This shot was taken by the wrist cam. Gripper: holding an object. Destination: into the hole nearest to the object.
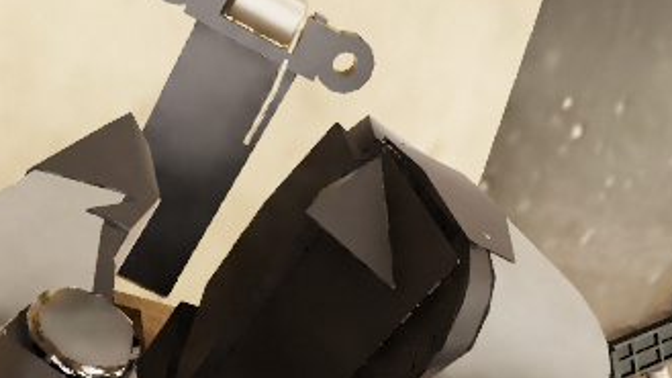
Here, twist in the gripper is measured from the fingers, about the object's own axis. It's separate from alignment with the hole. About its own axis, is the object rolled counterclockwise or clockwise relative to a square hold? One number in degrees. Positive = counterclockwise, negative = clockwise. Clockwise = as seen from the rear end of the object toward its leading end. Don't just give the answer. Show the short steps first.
Across its leading end, its midline runs from [80, 253] to [165, 293]
Square in the fingers, that would run from [79, 258] to [166, 288]
So it's rolled about 11° clockwise
Final answer: -11

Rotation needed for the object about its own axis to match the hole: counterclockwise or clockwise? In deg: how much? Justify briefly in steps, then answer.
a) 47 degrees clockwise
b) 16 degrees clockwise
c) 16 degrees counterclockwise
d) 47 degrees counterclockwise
Across its leading end, its midline runs from [80, 253] to [165, 293]
Matched to the hole, that would run from [79, 260] to [165, 285]
So it's rolled about 16° clockwise
Final answer: c

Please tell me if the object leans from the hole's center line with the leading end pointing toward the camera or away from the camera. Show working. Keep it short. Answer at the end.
Leading end at [123, 273]
30 mm back along its center line: [211, 110]
If it were straight, that would be at [214, 118]
The difference has a component of 6.9 px away from the camera
At about 2.61 px/mm, that's 6.9 / 2.61 = 2.6 mm
Its rear end leans asin(2.6 / 30) = 5° that way, so its leading end points toward the camera
Final answer: Toward

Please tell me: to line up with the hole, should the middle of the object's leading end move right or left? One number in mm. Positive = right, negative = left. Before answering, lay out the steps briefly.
Leading end at [123, 273], hole at [96, 316]
Gap along the axis ≈ 10.2 mm
Pushed straight in, it lands at [98, 317]
Its miss has a component of 1.8 px right
Scale that way ≈ 6.07 px/mm
Offset = 1.8 / 6.07 = 0.3 mm
Final answer: -0.3
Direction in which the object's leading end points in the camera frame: [-0.45, 0.78, 0.43]
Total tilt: 5 degrees
